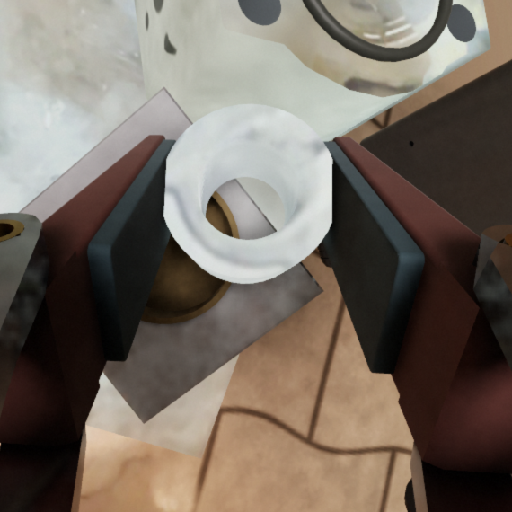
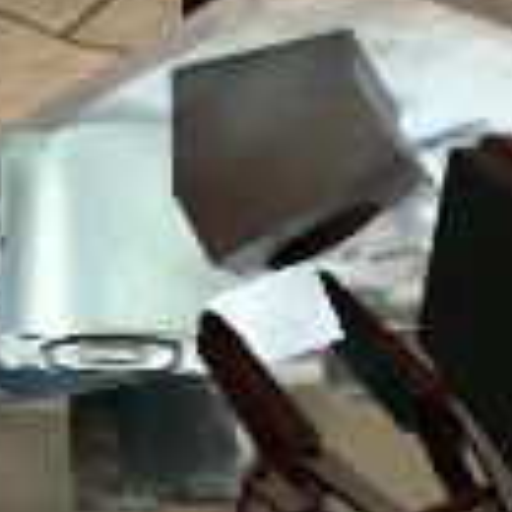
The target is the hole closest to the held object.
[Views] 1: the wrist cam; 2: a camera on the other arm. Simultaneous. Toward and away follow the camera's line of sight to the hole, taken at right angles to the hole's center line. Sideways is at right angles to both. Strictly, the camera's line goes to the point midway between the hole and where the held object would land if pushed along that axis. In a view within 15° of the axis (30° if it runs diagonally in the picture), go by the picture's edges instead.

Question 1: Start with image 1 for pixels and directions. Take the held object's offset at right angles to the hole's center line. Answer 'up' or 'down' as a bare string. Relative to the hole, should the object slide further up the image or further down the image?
down
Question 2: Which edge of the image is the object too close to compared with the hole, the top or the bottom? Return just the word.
top
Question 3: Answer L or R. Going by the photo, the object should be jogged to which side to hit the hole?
L
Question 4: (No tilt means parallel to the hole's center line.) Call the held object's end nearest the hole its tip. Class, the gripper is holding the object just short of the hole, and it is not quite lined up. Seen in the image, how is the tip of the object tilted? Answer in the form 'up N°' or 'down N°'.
down 11°
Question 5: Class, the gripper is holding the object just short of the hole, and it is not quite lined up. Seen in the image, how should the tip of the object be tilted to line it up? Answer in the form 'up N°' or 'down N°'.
up 11°
